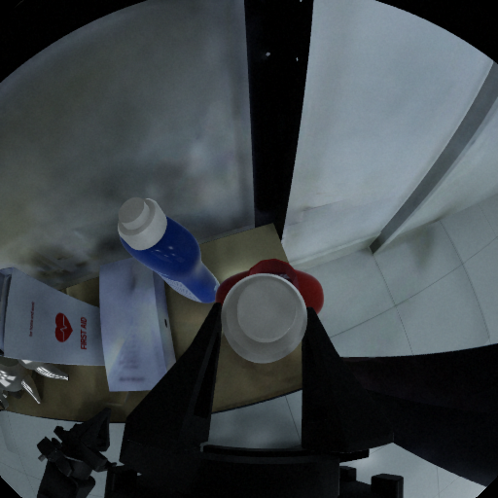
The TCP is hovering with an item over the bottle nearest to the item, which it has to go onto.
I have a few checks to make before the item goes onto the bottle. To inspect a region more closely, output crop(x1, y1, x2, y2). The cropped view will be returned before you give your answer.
crop(100, 220, 350, 470)
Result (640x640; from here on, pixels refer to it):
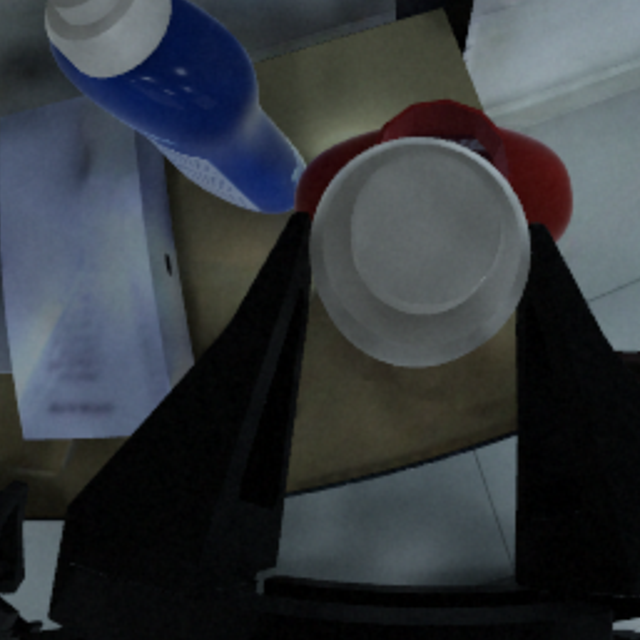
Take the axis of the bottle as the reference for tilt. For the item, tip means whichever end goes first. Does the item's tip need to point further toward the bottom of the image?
No
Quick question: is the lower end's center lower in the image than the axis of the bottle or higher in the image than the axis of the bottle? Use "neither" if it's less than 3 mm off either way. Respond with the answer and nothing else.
lower
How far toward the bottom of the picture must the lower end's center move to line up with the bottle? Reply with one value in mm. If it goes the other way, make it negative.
-29.8
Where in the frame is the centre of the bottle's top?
[441, 166]
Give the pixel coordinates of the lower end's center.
[416, 262]
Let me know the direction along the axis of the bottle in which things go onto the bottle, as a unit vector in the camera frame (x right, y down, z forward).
[0.04, 0.42, 0.91]
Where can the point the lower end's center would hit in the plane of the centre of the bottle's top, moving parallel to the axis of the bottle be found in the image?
[414, 273]
